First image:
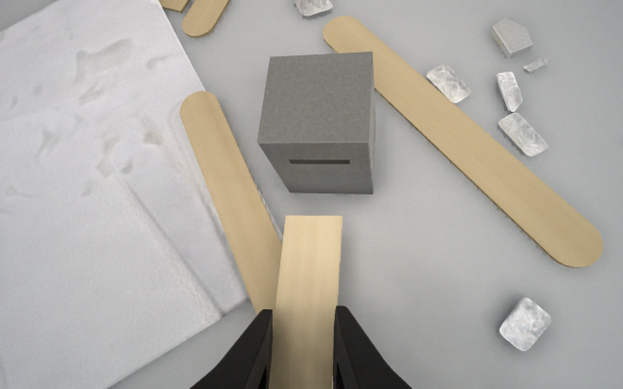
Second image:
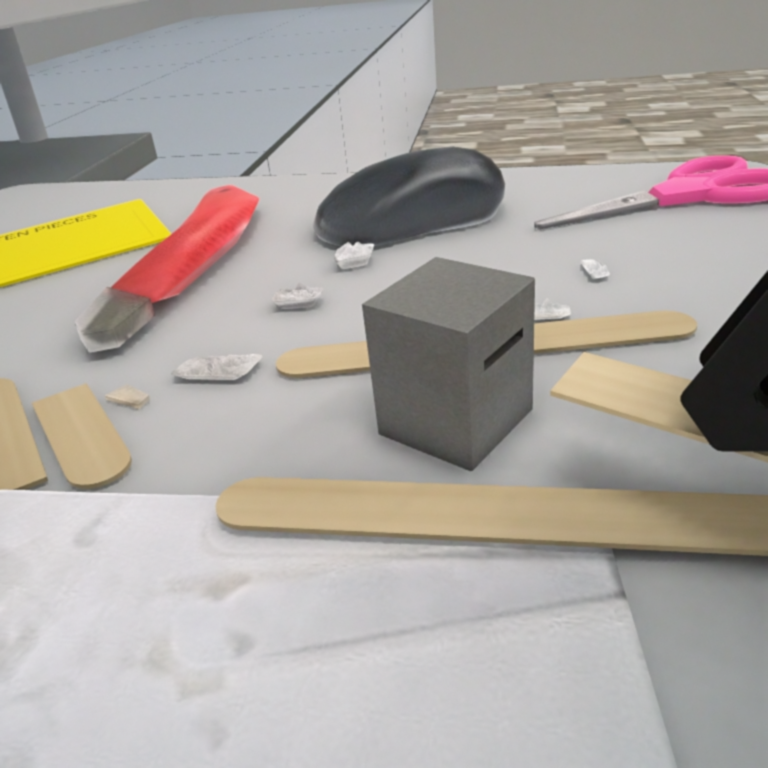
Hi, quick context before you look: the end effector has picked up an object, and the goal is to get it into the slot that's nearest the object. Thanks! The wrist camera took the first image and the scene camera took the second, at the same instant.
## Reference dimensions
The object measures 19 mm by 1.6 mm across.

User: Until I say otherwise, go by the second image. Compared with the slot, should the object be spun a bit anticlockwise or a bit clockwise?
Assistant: clockwise
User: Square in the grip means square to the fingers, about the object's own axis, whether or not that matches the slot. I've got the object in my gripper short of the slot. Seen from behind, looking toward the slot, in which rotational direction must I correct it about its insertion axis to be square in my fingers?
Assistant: Clockwise
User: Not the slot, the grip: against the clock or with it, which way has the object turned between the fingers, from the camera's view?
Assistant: against
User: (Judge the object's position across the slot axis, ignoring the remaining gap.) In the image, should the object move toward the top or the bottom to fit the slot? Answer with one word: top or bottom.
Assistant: top
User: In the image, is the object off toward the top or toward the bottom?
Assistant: Bottom
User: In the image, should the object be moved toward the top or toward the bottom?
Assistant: Top
